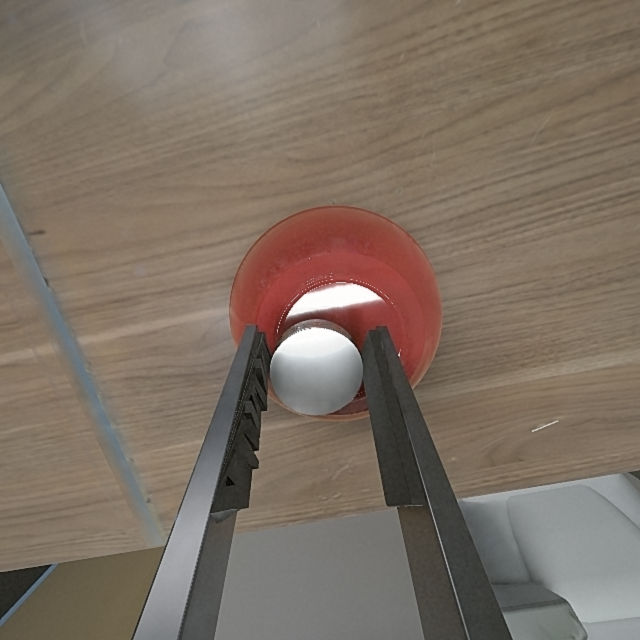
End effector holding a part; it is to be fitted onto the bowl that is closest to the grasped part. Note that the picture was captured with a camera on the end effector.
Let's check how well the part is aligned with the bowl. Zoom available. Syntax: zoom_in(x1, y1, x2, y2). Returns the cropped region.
zoom_in(120, 190, 430, 500)
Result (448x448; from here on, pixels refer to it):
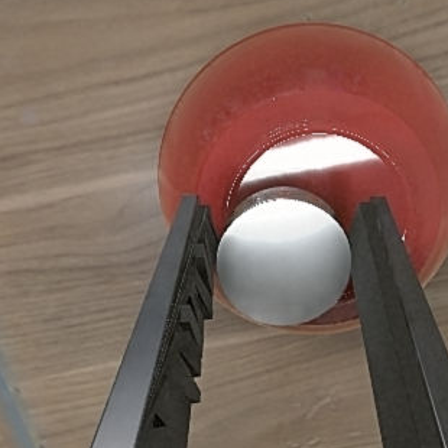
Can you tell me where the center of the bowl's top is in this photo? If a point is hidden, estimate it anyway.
[317, 219]
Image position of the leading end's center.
[283, 246]
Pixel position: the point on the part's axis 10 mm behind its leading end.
[284, 260]
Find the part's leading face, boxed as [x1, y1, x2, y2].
[221, 187, 344, 301]
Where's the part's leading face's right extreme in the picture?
[344, 240]
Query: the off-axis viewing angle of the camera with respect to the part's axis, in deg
23°
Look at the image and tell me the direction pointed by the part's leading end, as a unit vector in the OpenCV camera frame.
[-0.05, -0.20, 0.98]
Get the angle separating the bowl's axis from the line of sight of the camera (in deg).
18°
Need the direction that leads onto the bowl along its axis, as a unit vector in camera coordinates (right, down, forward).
[0.01, -0.20, 0.98]
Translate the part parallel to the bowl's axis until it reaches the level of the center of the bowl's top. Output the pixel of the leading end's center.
[284, 233]
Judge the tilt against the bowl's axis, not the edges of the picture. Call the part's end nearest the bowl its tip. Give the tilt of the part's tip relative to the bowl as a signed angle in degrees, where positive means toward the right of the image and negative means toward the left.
-4°
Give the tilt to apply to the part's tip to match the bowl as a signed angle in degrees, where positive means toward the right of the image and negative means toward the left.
+4°
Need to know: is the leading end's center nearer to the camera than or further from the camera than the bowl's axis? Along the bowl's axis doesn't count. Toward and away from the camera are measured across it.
further
